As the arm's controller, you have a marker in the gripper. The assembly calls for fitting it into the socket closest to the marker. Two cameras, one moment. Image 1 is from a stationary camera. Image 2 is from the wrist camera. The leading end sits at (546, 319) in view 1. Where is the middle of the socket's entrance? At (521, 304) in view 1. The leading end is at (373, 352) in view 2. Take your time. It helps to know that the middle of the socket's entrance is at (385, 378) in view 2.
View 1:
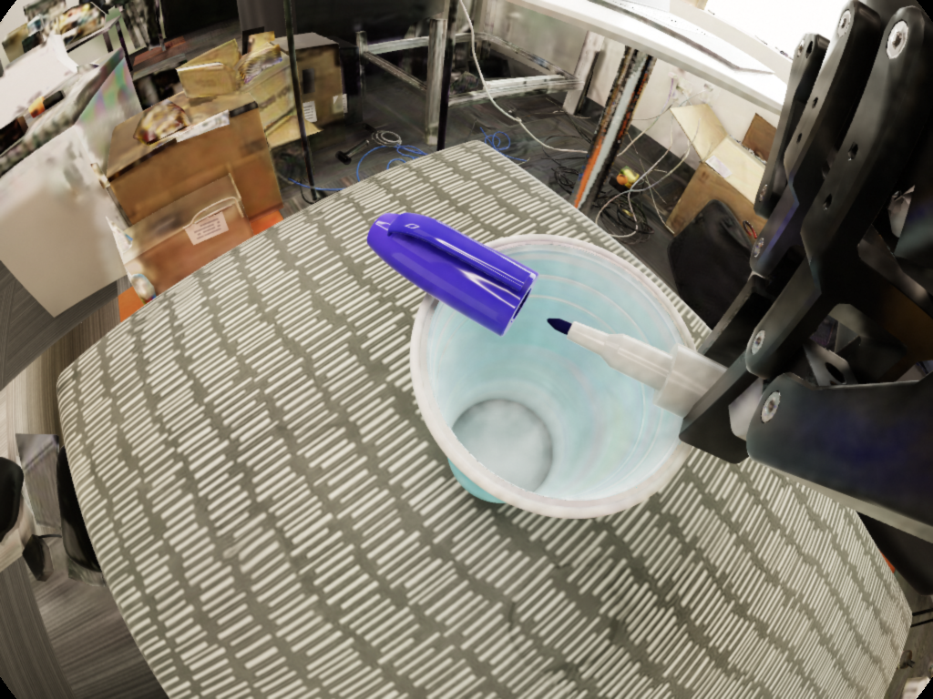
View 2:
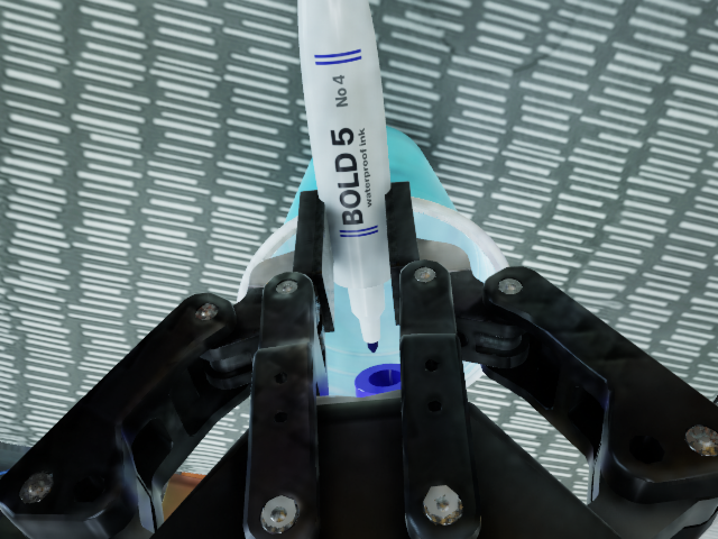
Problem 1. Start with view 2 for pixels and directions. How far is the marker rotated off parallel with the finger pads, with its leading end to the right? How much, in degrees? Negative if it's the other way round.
0
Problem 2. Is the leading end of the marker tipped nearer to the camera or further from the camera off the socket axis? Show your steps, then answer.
If it were straight, the marker would be seen about 51° from end-on
It's seen about 41° from end-on
Its tail end leans 51 - 41 = 10° nearer to the camera, so its leading end points further from the camera
=> further
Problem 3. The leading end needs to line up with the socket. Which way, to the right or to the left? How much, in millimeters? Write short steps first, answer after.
Leading end at (373, 352), socket at (385, 378)
Gap along the axis ≈ 8.3 mm
Pushed straight in, it lands at (375, 370)
Its miss has a component of 9.3 px to the left
Scale that way ≈ 2.78 px/mm
Offset = 9.3 / 2.78 = 3.3 mm
=> 3.3 mm right
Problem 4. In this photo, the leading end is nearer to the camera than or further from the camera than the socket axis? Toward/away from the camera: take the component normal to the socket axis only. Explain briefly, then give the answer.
View 2: leading end at (373, 352), socket at (385, 378)
View 1: leading end at (546, 319), socket at (521, 304)
Let g be the gap along the axis, d the offset away from view 2's camera, and s the offset to the right in view 2
s ≈ -3.3 mm
In view 2 it looks 9.4 mm out along the axis: 0.75 g + 0.66 d + 0.01 s = 9.4
In view 1 it looks 8.8 mm out along the axis: 1.0 g + 0.06 d - 0.05 s = 8.8
Solving: g = 8.3 mm, d = 4.8 mm
=> further
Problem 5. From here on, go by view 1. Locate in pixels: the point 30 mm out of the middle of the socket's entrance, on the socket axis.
(612, 357)
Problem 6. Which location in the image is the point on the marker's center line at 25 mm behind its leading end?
(624, 353)
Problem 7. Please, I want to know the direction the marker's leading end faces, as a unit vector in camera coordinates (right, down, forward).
[-0.87, -0.40, 0.29]
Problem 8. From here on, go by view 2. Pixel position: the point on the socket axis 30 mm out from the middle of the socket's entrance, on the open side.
(379, 309)
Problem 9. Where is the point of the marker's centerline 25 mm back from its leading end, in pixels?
(367, 302)
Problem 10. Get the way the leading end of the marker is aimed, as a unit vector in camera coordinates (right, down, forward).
[0.10, 0.74, 0.66]
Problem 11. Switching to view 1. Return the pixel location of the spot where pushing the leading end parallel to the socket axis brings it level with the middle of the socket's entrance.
(522, 305)
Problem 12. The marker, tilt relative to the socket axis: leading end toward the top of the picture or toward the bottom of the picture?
down
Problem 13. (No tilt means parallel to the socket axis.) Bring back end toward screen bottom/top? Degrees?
Toward screen bottom, 6°
